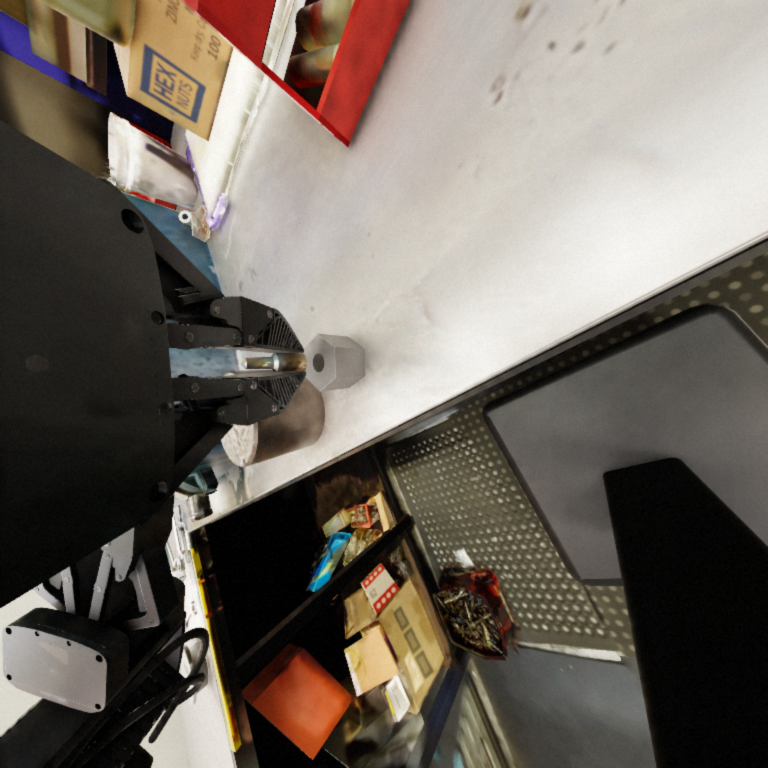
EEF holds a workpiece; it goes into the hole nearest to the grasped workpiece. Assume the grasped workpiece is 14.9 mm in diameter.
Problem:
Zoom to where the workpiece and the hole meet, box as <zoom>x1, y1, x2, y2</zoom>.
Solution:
<zoom>210, 300, 330, 420</zoom>
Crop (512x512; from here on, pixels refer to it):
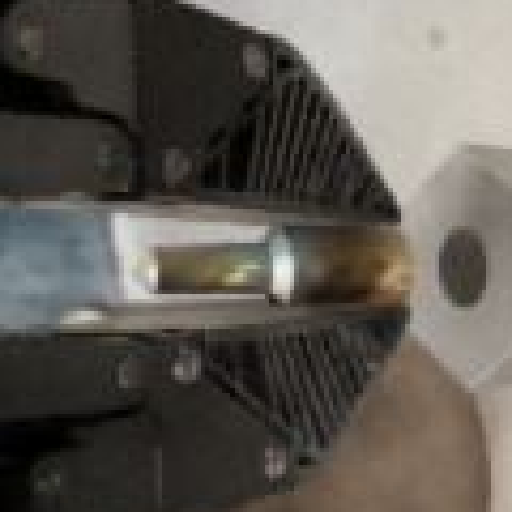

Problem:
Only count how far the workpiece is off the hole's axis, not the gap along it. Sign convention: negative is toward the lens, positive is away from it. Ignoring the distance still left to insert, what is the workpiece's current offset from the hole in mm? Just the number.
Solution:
3.5

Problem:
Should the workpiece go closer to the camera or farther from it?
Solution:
Closer

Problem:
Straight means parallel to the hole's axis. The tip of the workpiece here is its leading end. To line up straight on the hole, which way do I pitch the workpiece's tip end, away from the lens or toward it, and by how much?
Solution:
Away from the lens, 8°
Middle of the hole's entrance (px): (462, 268)
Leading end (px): (395, 265)
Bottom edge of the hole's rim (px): (464, 308)
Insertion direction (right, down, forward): [0.62, -0.08, 0.78]
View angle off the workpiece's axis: 65°
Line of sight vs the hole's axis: 53°
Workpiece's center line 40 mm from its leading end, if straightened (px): (174, 267)
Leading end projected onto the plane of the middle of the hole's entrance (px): (451, 265)
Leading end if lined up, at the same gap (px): (406, 268)
